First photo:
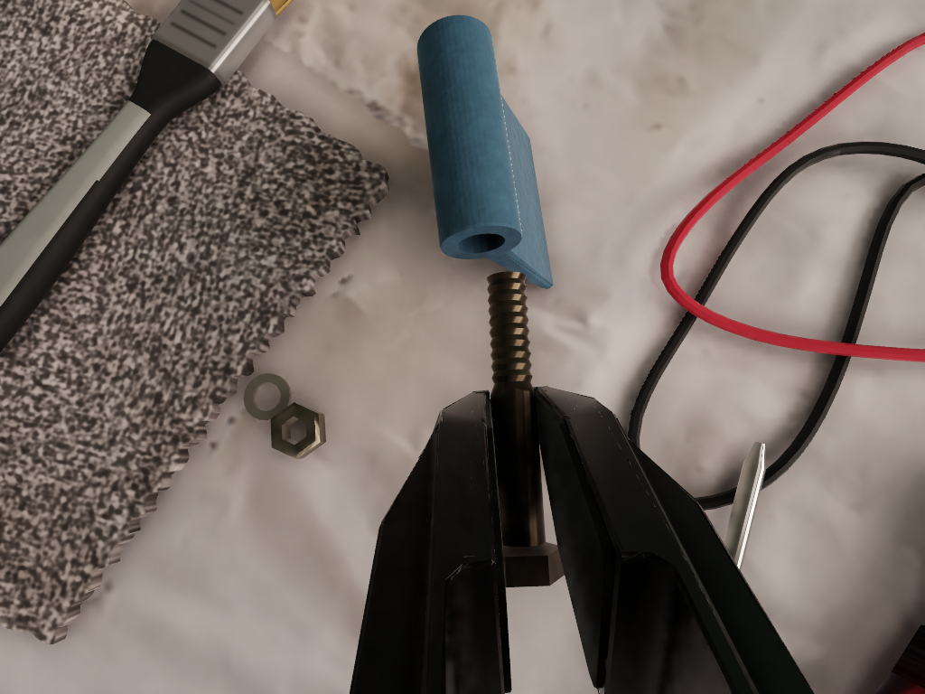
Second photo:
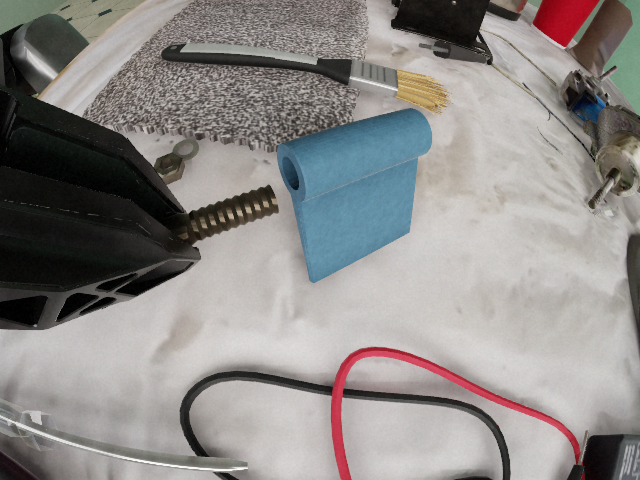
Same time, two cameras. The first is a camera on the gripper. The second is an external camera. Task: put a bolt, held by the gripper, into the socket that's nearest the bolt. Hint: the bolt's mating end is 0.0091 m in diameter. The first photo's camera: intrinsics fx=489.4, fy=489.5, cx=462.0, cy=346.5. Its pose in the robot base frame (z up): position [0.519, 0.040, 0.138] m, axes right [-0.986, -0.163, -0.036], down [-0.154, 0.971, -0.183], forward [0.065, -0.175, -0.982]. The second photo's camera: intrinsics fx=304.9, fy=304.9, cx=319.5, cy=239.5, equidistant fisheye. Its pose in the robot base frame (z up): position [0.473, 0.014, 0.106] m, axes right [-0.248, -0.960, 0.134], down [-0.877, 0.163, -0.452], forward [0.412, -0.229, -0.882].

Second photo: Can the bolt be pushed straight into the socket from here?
No. Swing the bolt's tail end 4° toward the bottom of the picture and 3° to the near side, pivoting on its leading end. Shift the bolt 4.8 mm toward the top of the picture and 0.6 mm to the far side. Then push it straight in.
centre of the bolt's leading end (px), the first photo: x=506, y=278
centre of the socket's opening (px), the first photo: x=481, y=243
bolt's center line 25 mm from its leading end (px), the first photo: x=513, y=396
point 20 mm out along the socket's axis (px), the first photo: x=493, y=336
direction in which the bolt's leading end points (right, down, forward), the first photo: [-0.04, -0.98, 0.18]
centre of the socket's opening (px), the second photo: x=290, y=173
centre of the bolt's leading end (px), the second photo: x=272, y=199
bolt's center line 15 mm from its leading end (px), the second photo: x=219, y=217
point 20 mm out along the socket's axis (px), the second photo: x=222, y=200
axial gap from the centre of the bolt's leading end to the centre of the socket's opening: 7.4 mm
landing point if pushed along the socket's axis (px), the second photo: x=297, y=189
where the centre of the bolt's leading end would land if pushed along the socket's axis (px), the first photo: x=501, y=245

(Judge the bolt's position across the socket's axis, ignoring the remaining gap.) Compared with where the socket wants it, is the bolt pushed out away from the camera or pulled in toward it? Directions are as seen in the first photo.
Pushed out
